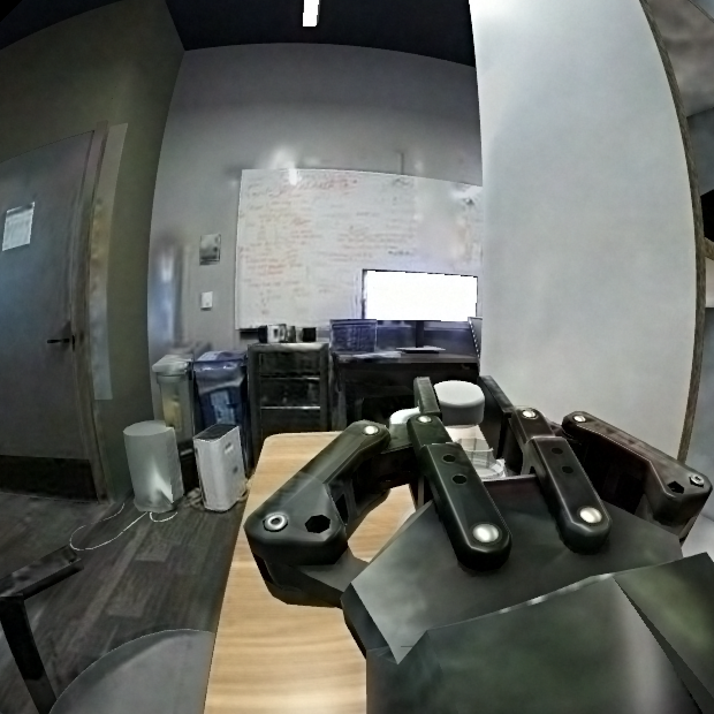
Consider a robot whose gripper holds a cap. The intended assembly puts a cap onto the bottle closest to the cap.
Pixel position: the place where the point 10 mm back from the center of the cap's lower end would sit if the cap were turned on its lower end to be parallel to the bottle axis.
(457, 392)
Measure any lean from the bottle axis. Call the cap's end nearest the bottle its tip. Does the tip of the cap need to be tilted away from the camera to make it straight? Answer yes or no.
no
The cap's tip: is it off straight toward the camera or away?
Away, by 15°.
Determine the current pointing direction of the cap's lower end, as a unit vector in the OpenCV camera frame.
[0.03, 0.89, 0.45]
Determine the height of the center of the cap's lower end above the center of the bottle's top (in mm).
9 mm
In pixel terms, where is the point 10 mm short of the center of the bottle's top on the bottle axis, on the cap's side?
(476, 420)
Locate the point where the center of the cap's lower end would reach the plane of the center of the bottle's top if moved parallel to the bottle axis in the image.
(454, 433)
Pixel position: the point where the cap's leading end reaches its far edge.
(457, 401)
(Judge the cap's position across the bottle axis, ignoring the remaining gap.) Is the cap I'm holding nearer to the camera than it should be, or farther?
It's farther than it should be.
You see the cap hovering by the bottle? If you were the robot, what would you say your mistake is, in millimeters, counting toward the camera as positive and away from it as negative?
-14 mm
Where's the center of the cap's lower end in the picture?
(455, 414)
